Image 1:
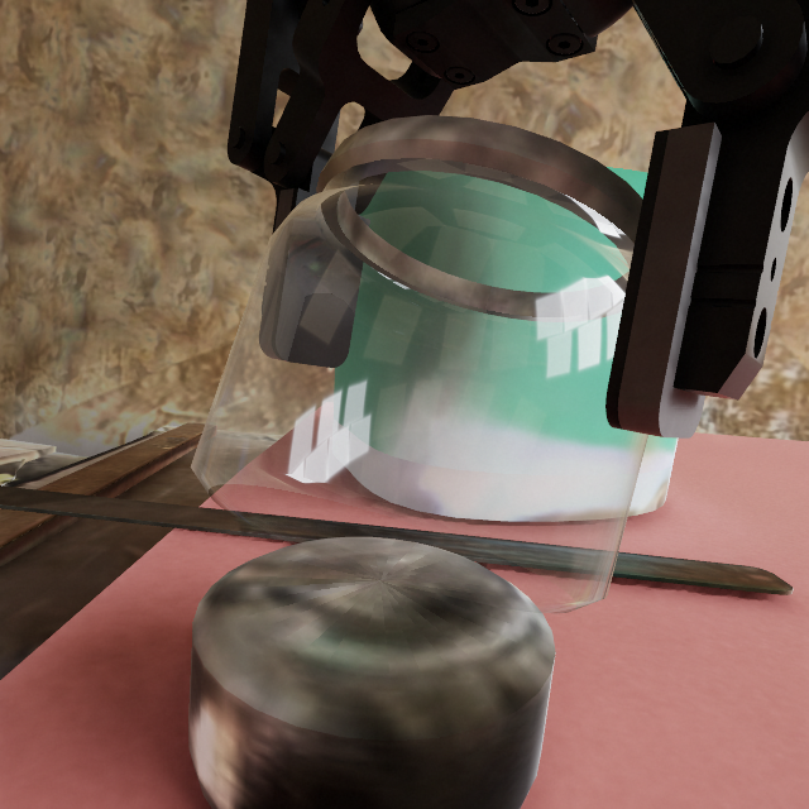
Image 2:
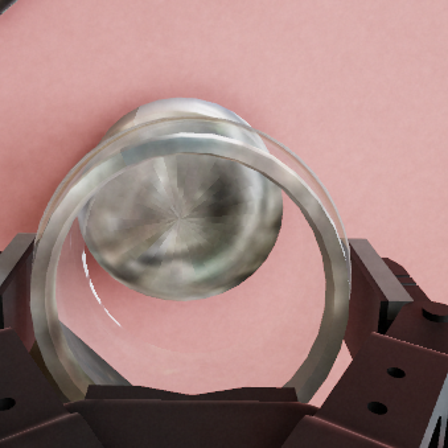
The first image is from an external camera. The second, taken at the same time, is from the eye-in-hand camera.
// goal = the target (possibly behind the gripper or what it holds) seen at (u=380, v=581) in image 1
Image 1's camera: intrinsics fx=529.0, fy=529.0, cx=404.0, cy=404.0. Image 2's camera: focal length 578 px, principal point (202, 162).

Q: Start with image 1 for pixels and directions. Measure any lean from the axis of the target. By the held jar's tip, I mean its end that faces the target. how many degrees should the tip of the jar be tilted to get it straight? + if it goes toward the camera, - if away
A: -13°
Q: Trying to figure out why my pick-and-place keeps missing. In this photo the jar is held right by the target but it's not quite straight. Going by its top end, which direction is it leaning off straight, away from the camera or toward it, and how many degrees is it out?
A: Away from the camera, 13°
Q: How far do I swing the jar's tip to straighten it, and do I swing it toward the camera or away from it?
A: 13°, away from the camera
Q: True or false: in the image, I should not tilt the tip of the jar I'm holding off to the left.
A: True
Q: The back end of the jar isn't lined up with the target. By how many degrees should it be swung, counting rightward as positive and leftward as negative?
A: -12°
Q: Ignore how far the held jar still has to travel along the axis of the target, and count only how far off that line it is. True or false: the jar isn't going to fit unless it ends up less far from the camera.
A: False
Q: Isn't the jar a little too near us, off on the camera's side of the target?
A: Yes
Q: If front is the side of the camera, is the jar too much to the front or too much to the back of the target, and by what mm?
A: Too much to the front, 6.3 mm.
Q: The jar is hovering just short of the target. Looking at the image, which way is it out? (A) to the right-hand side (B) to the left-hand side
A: A
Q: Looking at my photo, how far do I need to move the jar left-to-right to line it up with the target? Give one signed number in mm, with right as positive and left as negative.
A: -1.5 mm
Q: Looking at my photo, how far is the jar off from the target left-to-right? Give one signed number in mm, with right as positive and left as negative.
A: +1.5 mm
